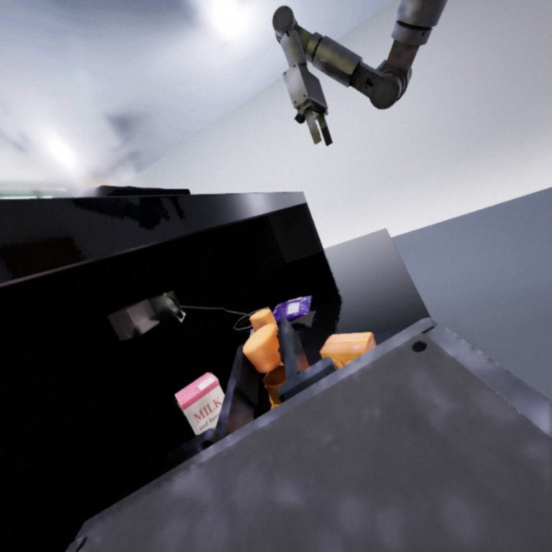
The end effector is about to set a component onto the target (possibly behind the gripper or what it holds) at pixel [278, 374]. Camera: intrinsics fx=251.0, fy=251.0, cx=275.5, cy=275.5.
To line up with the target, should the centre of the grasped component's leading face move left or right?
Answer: Left
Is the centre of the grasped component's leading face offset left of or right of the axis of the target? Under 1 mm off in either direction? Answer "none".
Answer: Right
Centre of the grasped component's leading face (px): [274, 356]
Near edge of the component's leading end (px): [278, 365]
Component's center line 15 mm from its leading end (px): [261, 341]
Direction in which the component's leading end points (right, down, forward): [0.60, 0.78, 0.19]
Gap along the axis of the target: 13 mm
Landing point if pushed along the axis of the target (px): [280, 371]
